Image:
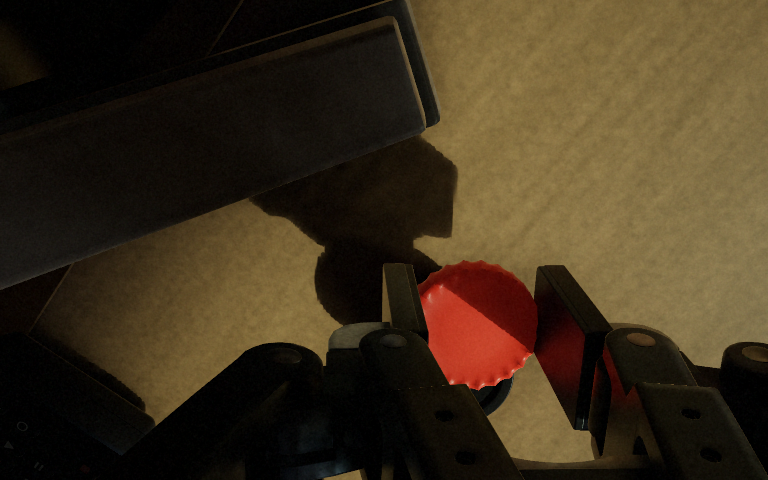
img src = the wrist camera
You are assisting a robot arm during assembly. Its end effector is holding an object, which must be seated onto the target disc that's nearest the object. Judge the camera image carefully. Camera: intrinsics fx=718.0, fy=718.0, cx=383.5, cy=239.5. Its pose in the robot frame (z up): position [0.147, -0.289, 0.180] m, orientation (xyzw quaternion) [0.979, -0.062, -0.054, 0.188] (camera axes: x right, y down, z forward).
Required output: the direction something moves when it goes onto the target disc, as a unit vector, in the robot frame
[0.00, 0.00, -1.00]
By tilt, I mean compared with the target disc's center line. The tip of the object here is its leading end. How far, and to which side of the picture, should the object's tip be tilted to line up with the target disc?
8° to the right
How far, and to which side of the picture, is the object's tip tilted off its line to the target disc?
8° to the left
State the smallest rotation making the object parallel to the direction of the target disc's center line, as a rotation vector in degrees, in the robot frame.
[1, -8, 0]
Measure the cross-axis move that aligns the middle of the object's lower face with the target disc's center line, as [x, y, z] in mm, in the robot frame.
[-6.1, -17.5, 0.0]
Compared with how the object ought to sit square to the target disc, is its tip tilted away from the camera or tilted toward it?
Away from the camera
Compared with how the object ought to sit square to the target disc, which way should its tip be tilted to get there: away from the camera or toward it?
Toward it
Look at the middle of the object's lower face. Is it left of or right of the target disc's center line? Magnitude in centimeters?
right, 0.5 cm
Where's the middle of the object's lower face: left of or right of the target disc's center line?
right
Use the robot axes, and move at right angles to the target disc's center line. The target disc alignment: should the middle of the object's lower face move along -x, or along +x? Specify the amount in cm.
-x, 0.6 cm
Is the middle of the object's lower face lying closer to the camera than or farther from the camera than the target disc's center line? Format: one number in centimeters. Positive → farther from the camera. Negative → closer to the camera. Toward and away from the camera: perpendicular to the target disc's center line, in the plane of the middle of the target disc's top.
-1.8
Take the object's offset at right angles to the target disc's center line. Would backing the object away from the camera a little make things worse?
No
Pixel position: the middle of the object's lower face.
[468, 320]
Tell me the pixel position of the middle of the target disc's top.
[451, 374]
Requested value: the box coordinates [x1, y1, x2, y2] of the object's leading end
[403, 259, 534, 377]
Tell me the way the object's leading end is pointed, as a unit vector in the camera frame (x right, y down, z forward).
[-0.05, -0.34, 0.94]
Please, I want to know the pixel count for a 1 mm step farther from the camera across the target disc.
3.3
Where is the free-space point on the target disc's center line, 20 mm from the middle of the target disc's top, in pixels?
[451, 421]
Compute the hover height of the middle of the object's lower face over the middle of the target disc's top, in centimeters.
0.4 cm
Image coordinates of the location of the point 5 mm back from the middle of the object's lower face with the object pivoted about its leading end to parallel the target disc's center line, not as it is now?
[469, 330]
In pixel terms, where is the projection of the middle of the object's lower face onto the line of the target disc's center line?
[451, 383]
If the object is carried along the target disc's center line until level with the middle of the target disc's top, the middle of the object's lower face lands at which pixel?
[468, 312]
